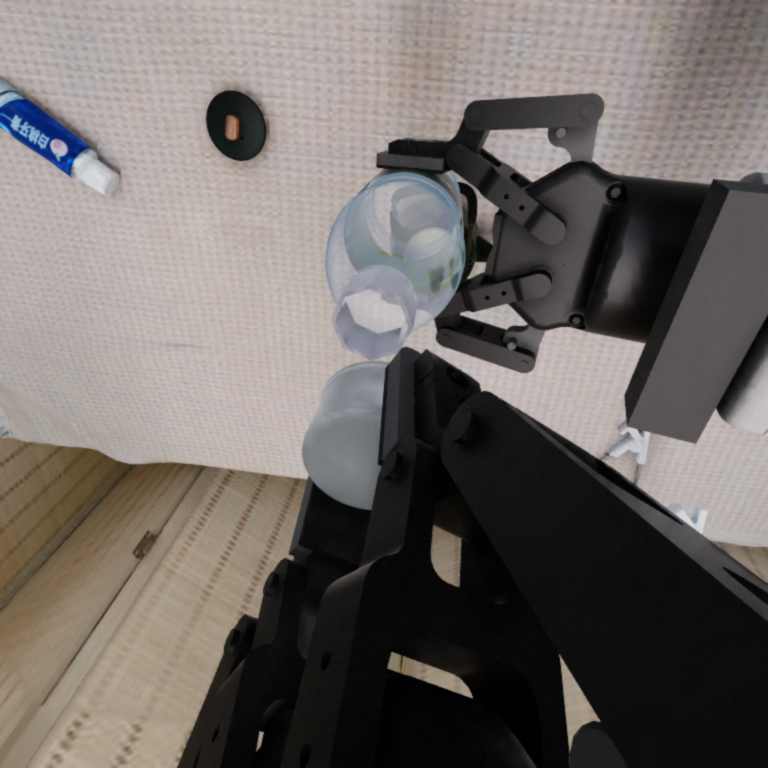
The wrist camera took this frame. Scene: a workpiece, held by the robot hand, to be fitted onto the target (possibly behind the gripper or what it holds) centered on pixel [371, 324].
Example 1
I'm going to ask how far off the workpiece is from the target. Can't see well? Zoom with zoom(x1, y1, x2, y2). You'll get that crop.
zoom(240, 220, 530, 510)
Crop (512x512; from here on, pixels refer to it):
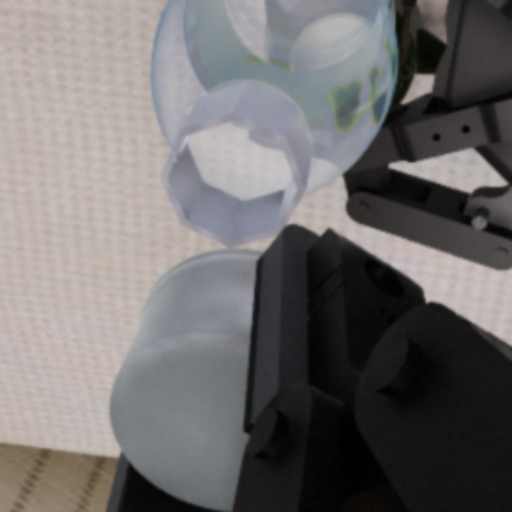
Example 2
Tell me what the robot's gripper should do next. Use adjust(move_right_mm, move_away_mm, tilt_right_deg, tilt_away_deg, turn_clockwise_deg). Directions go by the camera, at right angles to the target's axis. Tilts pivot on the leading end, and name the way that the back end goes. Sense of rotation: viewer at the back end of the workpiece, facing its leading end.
adjust(-9.6, -10.3, 2, 0, 0)
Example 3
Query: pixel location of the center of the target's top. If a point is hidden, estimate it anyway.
(232, 183)
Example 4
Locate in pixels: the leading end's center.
(246, 341)
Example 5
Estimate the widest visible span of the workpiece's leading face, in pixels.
215 px
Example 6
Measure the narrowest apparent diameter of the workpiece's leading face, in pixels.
171 px
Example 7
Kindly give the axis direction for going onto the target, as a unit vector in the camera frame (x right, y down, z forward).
[0.12, -0.54, 0.84]
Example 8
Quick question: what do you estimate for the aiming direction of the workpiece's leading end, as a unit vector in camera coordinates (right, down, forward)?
[0.16, -0.53, 0.83]
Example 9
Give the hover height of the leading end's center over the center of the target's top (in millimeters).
31.5 mm
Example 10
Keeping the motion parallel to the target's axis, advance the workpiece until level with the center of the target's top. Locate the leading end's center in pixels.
(268, 244)
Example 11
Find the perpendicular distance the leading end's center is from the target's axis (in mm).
14.1 mm
